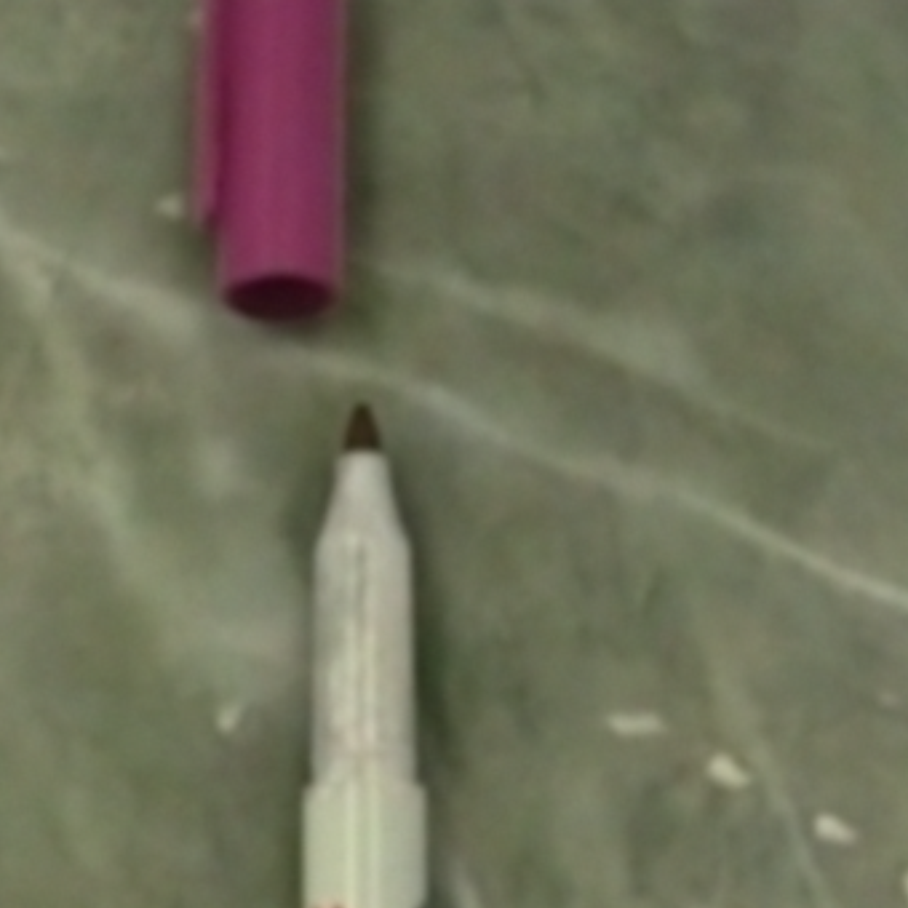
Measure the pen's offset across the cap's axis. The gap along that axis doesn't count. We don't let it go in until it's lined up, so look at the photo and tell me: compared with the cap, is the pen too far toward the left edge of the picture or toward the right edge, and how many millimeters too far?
Toward the right edge, 7 mm
